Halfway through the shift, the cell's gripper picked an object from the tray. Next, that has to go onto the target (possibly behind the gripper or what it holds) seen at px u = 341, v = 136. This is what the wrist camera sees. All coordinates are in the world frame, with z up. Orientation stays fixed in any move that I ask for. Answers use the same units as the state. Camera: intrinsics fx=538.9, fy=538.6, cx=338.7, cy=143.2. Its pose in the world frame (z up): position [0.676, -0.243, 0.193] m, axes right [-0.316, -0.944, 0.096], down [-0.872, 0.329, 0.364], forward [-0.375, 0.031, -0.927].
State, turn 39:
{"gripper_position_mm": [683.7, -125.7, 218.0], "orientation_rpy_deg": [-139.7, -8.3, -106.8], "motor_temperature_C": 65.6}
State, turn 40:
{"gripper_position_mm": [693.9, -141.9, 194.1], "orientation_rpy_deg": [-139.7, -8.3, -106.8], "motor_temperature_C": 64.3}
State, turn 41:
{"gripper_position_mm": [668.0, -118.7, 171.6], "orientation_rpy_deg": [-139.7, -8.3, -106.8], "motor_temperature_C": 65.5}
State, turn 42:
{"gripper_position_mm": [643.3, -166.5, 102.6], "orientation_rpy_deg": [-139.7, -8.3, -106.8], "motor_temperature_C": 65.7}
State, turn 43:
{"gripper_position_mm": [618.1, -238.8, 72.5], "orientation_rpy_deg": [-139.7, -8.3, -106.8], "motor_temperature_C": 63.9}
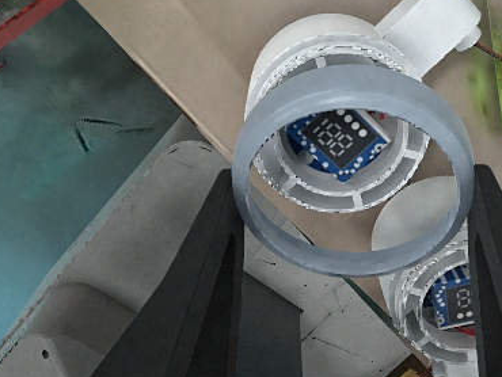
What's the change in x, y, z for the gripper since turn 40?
[-75.8, -96.9, -121.6]

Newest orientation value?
[-139.7, -8.3, -106.8]

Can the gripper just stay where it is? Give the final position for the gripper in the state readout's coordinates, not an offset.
[618.1, -238.8, 72.5]
